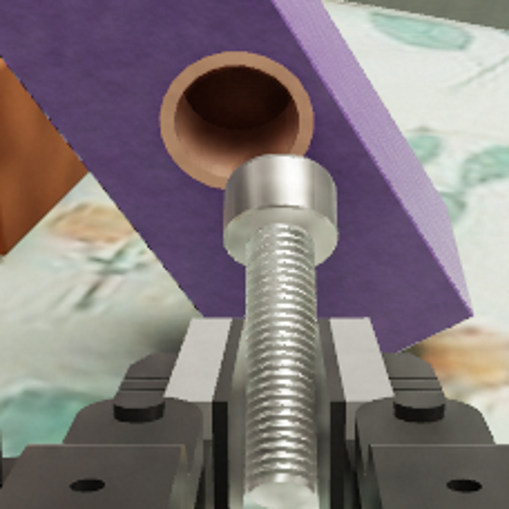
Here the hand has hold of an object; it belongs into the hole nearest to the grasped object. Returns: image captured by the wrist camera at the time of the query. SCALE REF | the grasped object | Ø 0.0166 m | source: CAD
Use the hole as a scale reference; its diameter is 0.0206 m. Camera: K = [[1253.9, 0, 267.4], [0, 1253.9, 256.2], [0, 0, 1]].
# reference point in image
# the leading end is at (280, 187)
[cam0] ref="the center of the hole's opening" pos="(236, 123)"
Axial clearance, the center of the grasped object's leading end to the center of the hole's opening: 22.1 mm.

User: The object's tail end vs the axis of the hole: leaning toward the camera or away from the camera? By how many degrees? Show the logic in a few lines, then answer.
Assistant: Leading end at (280, 187)
50 mm back along its center line: (281, 492)
If it were straight, that would be at (286, 397)
The difference has a component of 112.9 px away from the camera
At about 6.28 px/mm, that's 112.9 / 6.28 = 18.0 mm
Its tail end leans asin(18.0 / 50) = 21° that way, so its leading end points toward the camera
So: Away, 21°
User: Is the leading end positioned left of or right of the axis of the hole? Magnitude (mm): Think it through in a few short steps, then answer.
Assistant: Leading end at (280, 187), hole at (236, 123)
Gap along the axis ≈ 22.1 mm
Pushed straight in, it lands at (278, 122)
Its miss has a component of 41.6 px right
Scale that way ≈ 6.05 px/mm
Offset = 41.6 / 6.05 = 6.9 mm
So: Right, 6.9 mm
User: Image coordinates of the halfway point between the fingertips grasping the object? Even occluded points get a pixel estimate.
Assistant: (281, 410)
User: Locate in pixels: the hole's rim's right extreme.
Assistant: (299, 123)
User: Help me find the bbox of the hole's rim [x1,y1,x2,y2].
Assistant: [174, 65, 299, 178]
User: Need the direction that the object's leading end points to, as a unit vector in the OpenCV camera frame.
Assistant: [0.00, -0.80, 0.60]
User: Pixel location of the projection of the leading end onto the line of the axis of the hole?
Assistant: (234, 188)
